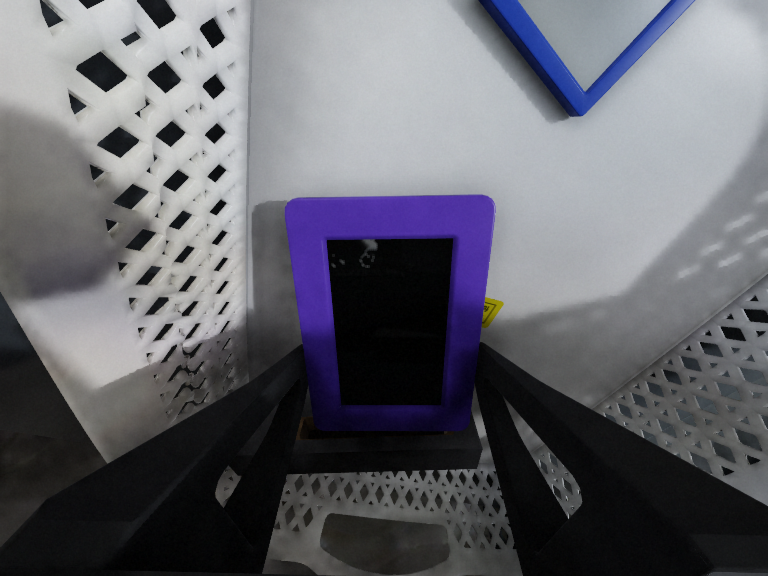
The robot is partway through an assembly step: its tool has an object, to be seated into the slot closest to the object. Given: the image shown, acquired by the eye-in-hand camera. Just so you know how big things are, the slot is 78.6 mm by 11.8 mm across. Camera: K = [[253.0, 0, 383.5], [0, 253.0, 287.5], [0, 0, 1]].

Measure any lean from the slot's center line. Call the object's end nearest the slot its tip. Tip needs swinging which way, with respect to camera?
Away from the camera.

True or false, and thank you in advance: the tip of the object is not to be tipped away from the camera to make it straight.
False

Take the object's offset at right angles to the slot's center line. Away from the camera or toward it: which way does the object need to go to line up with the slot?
away

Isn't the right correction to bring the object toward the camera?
No

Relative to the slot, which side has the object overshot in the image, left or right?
Right

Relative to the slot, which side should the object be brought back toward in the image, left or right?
Left

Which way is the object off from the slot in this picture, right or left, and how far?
Right, 9 mm

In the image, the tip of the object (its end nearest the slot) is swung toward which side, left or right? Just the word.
left
